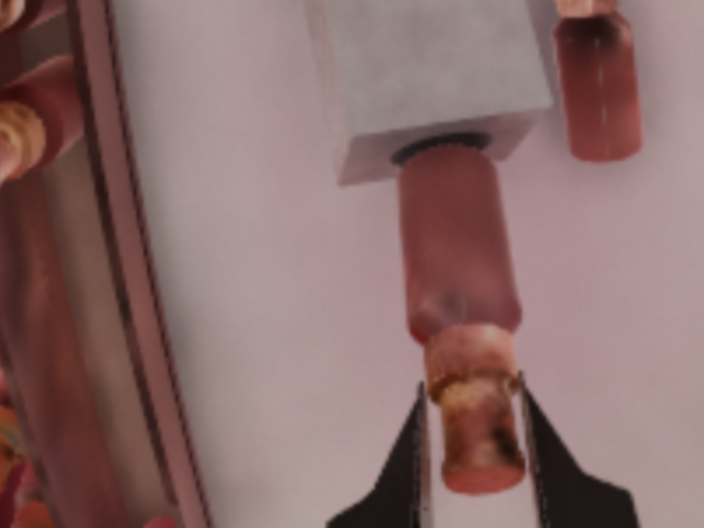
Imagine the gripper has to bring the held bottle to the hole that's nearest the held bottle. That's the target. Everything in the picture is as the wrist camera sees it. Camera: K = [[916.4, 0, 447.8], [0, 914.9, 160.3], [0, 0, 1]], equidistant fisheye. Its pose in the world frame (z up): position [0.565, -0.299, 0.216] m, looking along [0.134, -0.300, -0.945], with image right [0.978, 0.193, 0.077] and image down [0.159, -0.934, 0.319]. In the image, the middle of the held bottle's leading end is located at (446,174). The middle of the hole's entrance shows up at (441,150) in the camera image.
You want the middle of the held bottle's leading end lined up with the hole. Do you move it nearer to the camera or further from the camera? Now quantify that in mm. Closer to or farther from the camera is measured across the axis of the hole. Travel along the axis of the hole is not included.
Hard to tell from this view: somewhere between 1.0 mm further and 13.0 mm further. I'd look again from closer, or from another side.
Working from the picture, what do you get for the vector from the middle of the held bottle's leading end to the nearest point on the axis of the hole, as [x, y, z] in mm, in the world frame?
[1.0, -2.2, -3.7]
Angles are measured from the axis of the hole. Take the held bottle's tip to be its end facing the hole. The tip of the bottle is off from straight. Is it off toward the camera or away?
away
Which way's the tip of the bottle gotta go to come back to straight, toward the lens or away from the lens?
Toward
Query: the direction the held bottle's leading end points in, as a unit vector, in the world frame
[-0.13, 0.49, -0.87]
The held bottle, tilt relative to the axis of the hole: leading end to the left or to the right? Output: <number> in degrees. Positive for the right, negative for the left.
4
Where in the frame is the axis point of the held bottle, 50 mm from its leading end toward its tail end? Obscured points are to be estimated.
(478,423)
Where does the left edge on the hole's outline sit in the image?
(389,161)
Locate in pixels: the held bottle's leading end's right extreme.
(497,166)
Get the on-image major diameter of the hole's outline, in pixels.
106 px
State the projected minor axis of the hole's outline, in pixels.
28 px
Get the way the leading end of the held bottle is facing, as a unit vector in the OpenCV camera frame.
[-0.10, -0.75, 0.65]
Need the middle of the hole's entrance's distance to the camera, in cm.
17.4 cm
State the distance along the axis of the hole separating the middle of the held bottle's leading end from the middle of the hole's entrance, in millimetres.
5.9 mm
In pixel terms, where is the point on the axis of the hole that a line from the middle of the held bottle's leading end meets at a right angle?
(448,179)
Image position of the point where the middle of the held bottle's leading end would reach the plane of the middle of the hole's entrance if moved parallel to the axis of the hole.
(440,144)
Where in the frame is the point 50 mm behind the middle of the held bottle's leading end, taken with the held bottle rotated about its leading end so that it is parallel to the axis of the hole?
(507,443)
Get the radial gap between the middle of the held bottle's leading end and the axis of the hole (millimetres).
4.4 mm
